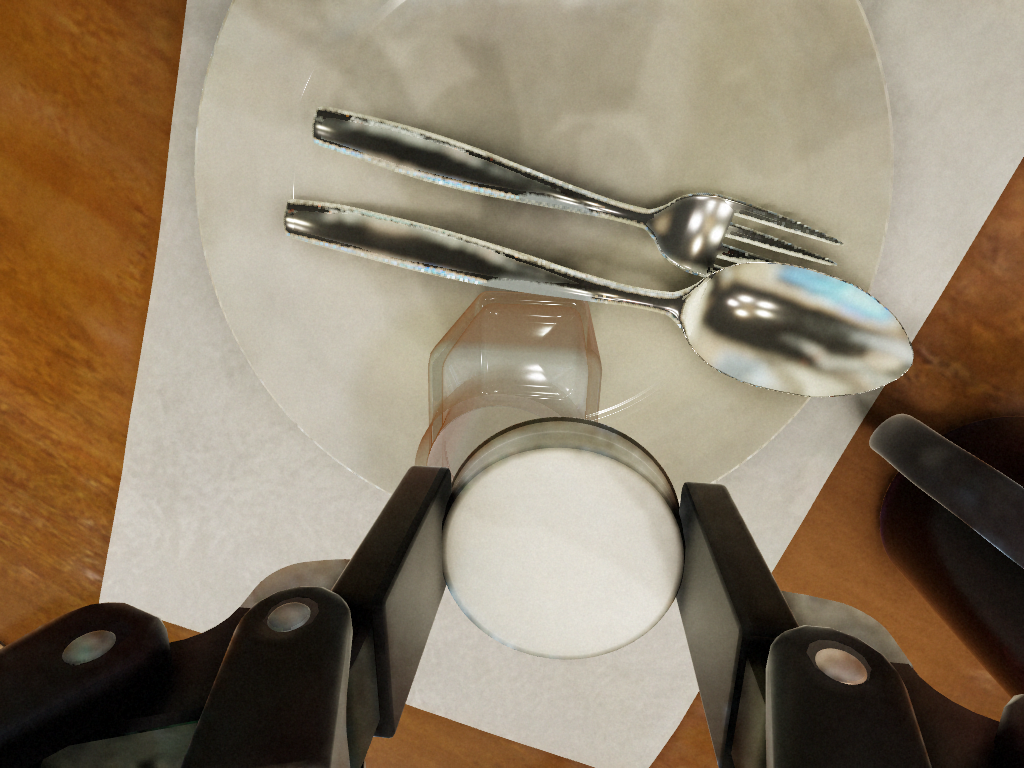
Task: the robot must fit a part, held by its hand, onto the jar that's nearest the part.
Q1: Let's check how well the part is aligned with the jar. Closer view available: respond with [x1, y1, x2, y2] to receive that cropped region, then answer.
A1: [290, 180, 810, 700]
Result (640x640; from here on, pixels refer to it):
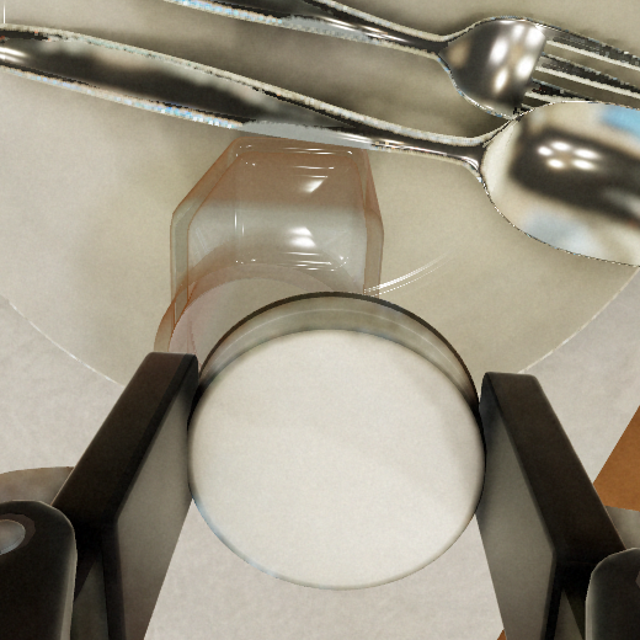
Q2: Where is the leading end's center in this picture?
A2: (333,424)
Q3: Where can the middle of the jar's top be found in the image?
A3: (261,367)
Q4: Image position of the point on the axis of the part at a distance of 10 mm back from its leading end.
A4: (332,462)
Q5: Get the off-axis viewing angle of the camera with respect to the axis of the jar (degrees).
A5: 28
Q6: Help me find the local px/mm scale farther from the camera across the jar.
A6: 5.3
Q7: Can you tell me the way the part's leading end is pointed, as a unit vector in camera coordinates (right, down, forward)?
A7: [0.09, -0.29, 0.95]
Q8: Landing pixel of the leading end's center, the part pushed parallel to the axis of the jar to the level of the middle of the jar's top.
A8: (333,383)
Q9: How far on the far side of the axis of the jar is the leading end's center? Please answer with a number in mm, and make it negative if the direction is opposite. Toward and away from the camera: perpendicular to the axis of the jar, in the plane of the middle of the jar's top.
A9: 1.3
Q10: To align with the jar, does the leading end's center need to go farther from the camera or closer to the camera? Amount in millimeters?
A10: 1.3 mm closer
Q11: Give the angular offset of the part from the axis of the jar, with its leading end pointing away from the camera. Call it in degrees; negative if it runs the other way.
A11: 1
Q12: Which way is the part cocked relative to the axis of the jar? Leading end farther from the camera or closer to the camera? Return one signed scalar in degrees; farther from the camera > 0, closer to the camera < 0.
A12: 1
